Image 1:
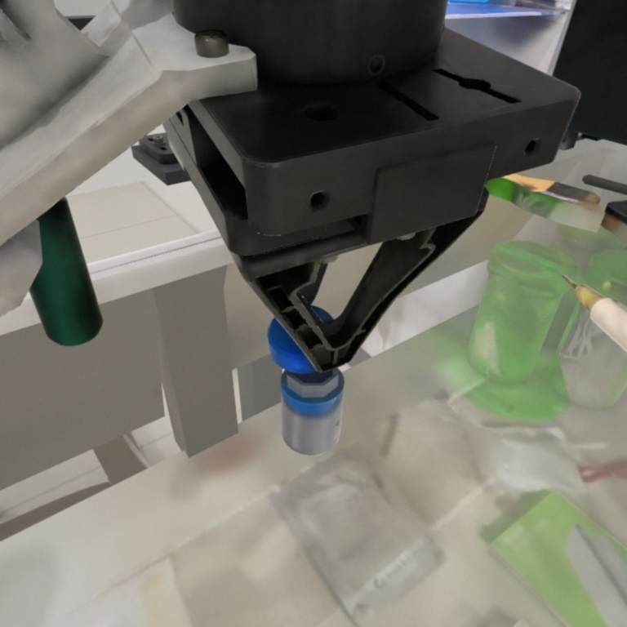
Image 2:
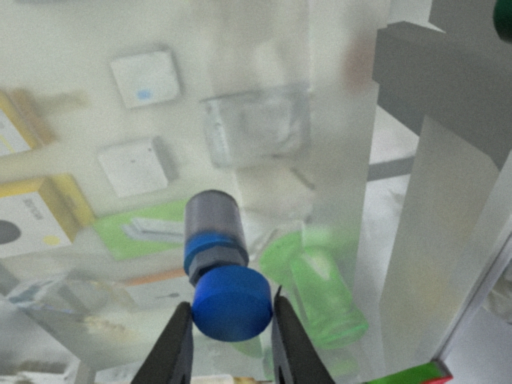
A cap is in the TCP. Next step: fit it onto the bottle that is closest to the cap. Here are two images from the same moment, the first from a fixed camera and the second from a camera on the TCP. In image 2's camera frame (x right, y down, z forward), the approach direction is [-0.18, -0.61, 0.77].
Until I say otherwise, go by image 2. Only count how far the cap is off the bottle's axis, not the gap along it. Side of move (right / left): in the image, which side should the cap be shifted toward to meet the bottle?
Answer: Left

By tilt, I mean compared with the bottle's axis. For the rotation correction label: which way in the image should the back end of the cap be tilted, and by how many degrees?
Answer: Right, 8°

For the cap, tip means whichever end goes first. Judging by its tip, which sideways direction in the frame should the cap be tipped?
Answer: Left

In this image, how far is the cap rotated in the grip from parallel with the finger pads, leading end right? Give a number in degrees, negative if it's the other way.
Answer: 0

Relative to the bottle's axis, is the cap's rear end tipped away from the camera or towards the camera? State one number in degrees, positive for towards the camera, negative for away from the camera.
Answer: 8

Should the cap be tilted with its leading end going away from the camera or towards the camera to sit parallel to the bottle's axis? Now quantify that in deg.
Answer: Towards, 8 degrees

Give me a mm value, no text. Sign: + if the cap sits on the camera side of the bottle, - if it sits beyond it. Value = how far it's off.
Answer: 2
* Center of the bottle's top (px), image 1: (312, 367)
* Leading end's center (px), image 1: (303, 345)
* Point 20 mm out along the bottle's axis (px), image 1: (313, 325)
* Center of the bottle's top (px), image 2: (218, 278)
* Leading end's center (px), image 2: (233, 293)
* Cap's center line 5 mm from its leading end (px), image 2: (232, 305)
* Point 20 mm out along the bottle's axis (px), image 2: (223, 331)
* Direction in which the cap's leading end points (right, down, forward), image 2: [-0.04, -0.50, 0.87]
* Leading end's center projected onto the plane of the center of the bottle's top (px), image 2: (230, 274)
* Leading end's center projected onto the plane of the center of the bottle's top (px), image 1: (303, 361)
